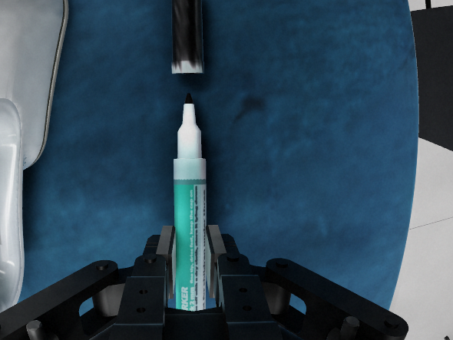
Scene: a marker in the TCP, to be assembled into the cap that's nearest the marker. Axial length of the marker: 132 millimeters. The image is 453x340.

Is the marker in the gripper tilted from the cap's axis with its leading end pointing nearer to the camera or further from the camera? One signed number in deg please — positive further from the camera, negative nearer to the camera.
18

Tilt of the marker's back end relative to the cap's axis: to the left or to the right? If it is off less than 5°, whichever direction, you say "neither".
neither
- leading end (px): (188, 93)
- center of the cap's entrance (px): (187, 73)
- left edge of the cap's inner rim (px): (175, 73)
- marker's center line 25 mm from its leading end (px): (189, 141)
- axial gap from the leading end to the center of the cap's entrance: 10.5 mm
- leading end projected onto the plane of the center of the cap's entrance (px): (188, 73)
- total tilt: 18°
